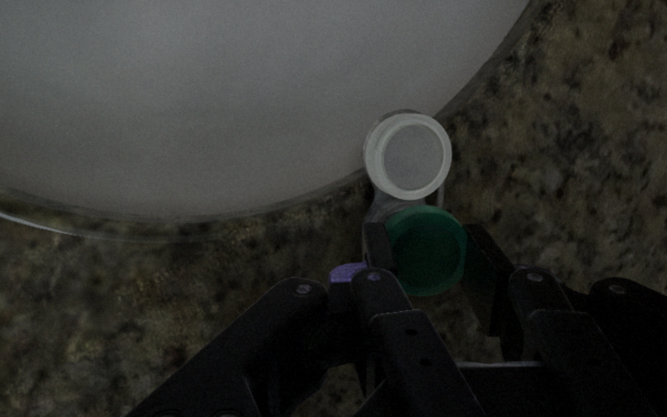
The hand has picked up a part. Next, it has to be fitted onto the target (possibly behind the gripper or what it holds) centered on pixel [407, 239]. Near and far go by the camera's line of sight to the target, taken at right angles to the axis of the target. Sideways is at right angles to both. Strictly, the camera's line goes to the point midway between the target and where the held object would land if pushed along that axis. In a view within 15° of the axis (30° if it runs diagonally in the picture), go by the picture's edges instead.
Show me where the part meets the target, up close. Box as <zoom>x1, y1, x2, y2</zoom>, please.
<zoom>330, 180, 470, 320</zoom>
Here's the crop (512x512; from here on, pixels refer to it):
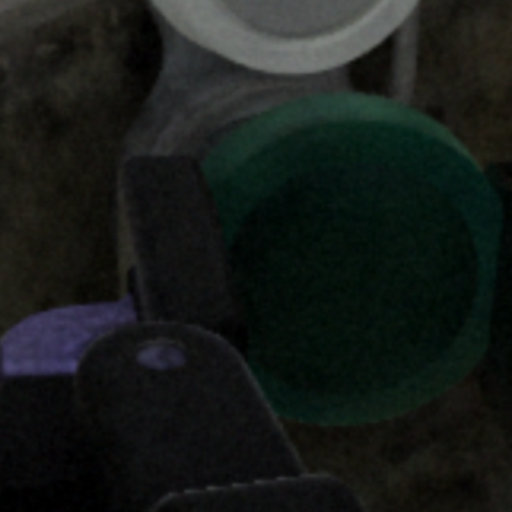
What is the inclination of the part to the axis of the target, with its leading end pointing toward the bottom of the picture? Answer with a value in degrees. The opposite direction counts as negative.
-15
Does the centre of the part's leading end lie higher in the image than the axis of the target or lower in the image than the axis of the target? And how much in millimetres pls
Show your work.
Leading end at [332, 241], target at [282, 217]
Gap along the axis ≈ 10.3 mm
Pushed straight on, it lands at [285, 213]
Its miss has a component of 5.7 px toward the top of the picture
Scale that way ≈ 9.81 px/mm
Offset = 5.7 / 9.81 = 0.6 mm
Final answer: 0.6 mm higher
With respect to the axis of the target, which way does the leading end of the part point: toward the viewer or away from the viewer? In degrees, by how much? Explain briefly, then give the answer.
Leading end at [332, 241]
10 mm back along its center line: [352, 286]
If it were straight, that would be at [383, 272]
The difference has a component of 16.0 px toward the viewer
At about 9.35 px/mm, that's 16.0 / 9.35 = 1.7 mm
Its back end leans asin(1.7 / 10) = 10° that way, so its leading end points away from the viewer
Final answer: 10 degrees away
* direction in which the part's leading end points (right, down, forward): [-0.01, -0.33, 0.94]
